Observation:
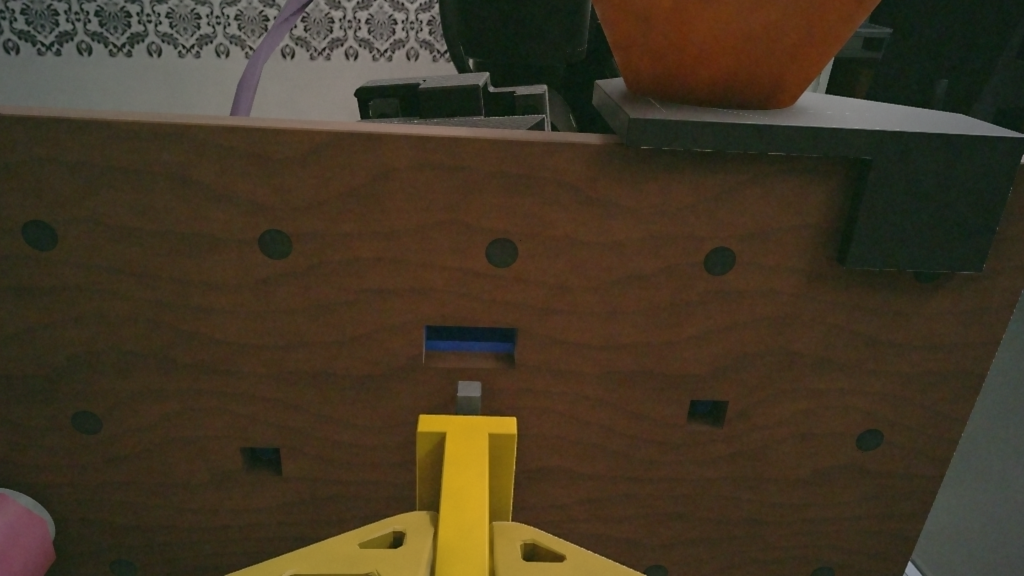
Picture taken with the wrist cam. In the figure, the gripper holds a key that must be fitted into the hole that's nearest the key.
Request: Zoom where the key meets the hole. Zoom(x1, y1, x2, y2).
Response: zoom(320, 146, 750, 576)
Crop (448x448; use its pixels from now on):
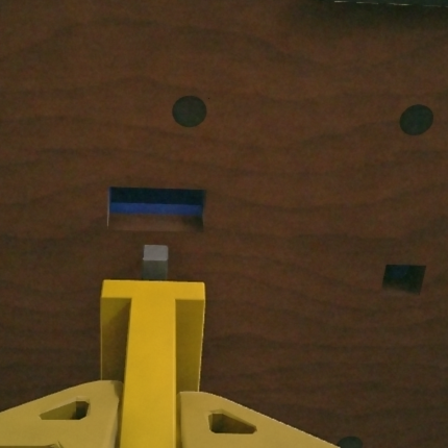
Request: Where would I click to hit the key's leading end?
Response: (153, 285)
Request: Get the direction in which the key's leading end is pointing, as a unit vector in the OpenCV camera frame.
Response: [-0.03, -0.45, 0.89]
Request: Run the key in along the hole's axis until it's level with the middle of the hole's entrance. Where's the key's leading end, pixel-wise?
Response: (155, 220)
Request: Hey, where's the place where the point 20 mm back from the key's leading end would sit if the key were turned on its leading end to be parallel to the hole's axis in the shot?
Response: (152, 373)
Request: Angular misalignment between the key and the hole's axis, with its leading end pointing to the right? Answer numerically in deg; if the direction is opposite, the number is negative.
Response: +0.6
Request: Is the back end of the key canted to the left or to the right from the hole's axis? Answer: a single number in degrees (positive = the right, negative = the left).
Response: -0.6
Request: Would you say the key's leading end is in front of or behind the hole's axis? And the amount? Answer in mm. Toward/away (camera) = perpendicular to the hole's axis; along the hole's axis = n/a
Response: 2.4 mm behind
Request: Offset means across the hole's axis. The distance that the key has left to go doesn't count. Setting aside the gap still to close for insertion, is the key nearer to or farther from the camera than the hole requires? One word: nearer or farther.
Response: farther
